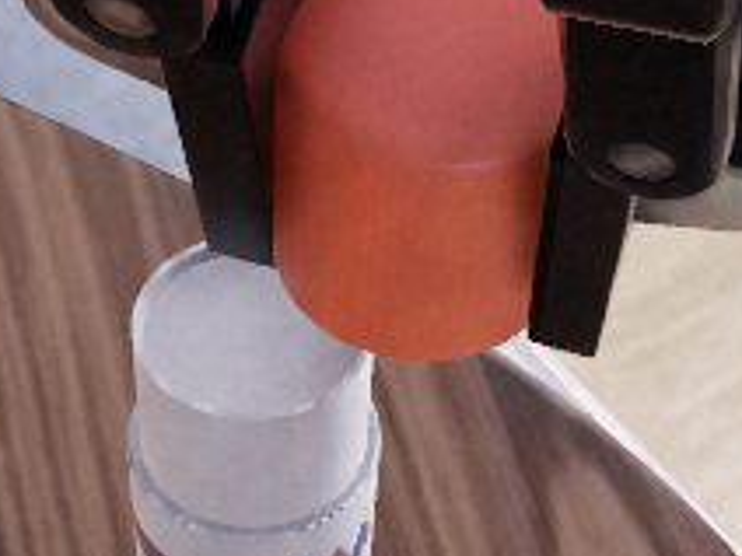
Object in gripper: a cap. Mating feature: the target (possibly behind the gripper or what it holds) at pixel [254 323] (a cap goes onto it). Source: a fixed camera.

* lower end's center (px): (420, 248)
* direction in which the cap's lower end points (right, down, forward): [-0.16, 0.61, 0.78]
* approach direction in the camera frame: [-0.17, 0.61, 0.77]
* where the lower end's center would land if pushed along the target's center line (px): (408, 359)
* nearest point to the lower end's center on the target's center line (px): (254, 209)
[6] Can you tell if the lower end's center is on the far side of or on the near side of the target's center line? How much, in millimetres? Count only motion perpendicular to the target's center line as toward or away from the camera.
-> near side, 3.6 mm
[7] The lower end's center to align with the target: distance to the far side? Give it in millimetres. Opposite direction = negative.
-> 3.6
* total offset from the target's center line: 15.8 mm
